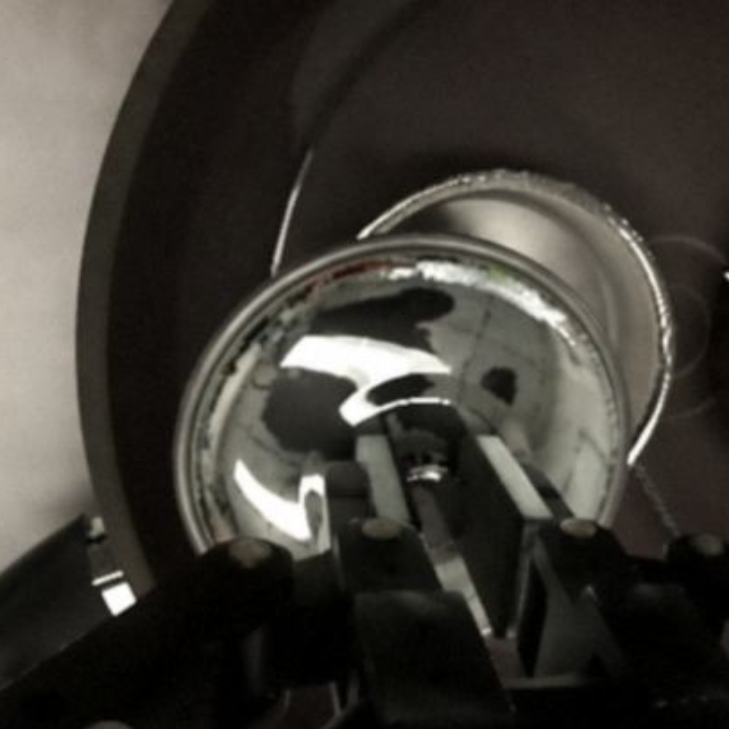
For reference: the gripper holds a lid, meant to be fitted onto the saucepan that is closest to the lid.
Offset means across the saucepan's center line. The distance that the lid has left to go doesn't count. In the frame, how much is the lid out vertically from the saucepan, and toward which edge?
7 mm, toward the bottom edge
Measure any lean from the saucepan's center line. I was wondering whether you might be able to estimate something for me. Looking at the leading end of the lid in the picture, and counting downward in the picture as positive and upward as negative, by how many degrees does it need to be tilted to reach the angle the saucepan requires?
+2°
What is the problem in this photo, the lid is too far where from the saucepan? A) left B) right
A
